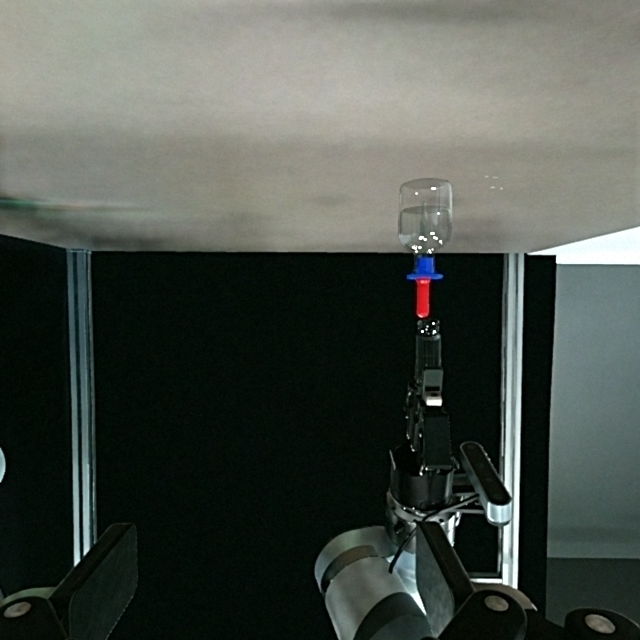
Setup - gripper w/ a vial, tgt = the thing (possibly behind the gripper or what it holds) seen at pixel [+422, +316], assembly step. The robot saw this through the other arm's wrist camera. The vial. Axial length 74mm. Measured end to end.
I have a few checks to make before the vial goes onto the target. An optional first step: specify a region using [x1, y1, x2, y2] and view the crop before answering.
[370, 280, 470, 380]
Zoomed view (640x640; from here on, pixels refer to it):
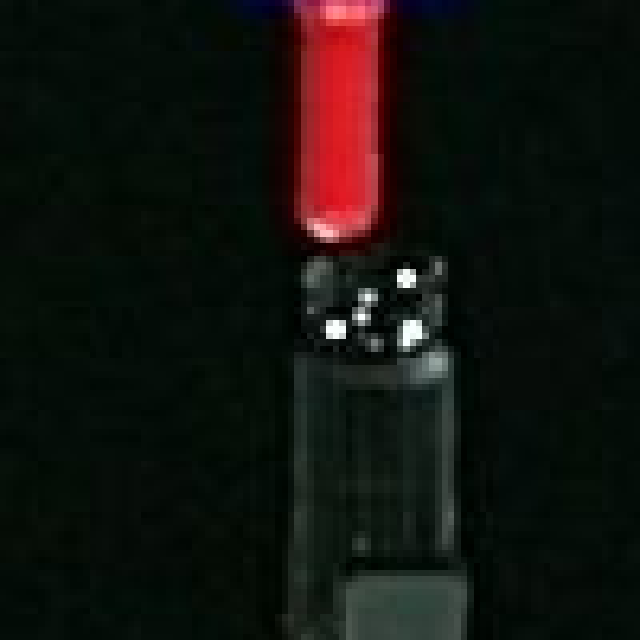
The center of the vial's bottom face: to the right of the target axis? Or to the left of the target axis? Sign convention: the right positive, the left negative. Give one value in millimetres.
6
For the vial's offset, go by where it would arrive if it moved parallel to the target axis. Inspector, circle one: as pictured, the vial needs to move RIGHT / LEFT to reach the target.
Left
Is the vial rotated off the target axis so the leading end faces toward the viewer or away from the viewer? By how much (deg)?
16.6° toward
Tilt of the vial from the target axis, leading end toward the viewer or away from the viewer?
toward
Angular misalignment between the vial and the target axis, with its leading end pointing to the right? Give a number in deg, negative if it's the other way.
-1.0
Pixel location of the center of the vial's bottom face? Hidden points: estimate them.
(373, 264)
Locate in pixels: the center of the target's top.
(336, 236)
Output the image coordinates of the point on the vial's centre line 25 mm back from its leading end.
(373, 399)
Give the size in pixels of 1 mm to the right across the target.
5.9
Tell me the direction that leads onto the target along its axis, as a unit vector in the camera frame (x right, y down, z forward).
[0.00, -1.00, -0.04]
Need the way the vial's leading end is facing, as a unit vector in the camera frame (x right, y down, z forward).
[-0.08, -0.95, -0.31]
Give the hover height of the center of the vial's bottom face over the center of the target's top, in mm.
5
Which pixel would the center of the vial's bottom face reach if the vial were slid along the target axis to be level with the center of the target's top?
(373, 237)
